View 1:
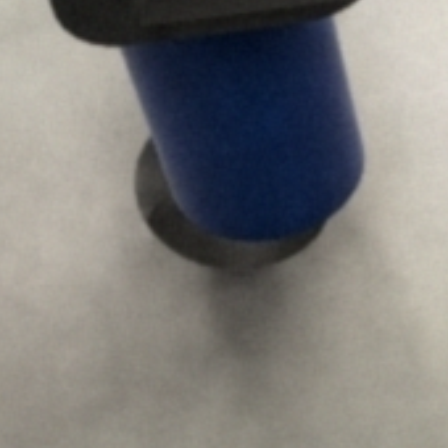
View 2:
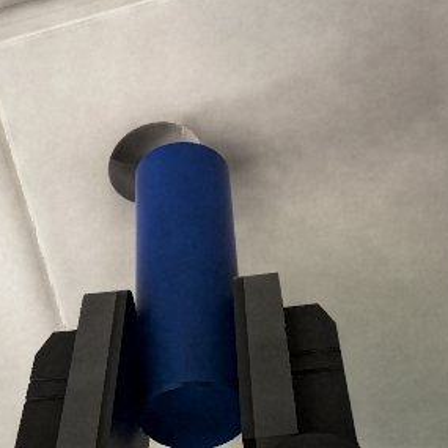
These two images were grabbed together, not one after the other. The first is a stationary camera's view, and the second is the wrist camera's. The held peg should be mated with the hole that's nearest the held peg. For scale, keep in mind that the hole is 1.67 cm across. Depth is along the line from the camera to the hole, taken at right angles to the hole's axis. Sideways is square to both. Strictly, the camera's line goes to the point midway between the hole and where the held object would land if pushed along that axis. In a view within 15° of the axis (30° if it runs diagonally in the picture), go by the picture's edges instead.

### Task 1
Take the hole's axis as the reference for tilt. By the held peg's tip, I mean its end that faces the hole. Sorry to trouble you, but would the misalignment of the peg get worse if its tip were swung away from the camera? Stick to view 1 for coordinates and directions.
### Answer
No
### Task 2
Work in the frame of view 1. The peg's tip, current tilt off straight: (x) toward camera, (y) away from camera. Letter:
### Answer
x
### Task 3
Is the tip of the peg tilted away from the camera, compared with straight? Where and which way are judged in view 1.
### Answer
No
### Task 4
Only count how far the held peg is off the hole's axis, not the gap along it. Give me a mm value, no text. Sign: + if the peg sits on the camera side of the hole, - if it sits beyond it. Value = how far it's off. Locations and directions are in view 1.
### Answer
2.4
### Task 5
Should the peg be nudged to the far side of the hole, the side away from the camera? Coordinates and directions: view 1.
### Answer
Yes
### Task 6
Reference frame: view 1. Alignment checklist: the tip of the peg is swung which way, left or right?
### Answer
right
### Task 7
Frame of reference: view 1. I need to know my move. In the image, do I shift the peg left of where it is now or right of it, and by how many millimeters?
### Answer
Left of it, 2.6 mm
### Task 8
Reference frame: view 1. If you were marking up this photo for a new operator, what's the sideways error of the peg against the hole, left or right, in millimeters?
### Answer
Right, 2.6 mm
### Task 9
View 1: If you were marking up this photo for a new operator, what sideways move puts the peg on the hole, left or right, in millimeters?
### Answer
Left, 2.6 mm
